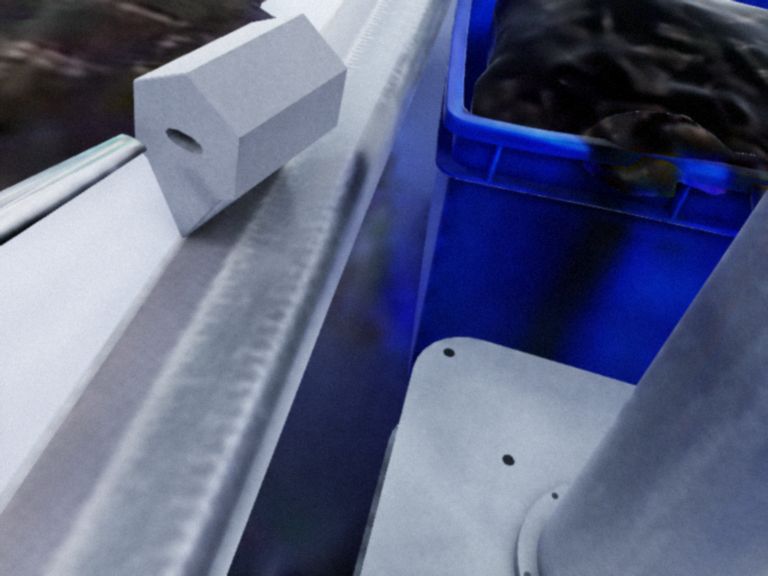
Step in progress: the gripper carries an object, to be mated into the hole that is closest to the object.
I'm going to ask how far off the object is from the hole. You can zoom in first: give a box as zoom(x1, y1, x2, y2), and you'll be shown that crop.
zoom(20, 0, 280, 260)
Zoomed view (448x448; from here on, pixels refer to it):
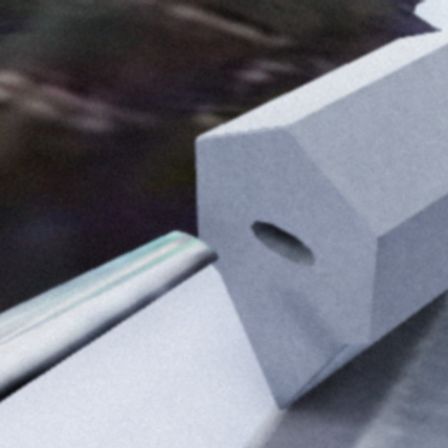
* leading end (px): (199, 243)
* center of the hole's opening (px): (283, 243)
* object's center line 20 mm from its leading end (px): (84, 307)
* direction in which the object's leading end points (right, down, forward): [0.44, -0.52, 0.74]

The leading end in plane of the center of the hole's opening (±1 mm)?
no
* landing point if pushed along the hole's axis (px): (238, 221)

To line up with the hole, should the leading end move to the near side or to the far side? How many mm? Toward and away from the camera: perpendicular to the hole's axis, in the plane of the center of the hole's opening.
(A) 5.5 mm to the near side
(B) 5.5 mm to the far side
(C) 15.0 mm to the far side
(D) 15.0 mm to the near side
A

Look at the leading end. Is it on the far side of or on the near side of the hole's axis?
far side

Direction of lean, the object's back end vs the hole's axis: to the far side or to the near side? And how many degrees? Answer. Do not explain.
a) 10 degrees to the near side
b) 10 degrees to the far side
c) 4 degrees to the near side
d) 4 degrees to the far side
c

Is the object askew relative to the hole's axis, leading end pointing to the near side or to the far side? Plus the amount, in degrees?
4 degrees to the far side

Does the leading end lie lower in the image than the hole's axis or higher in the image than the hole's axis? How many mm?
5.3 mm higher

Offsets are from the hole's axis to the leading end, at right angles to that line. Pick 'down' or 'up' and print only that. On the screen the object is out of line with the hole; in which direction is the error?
up
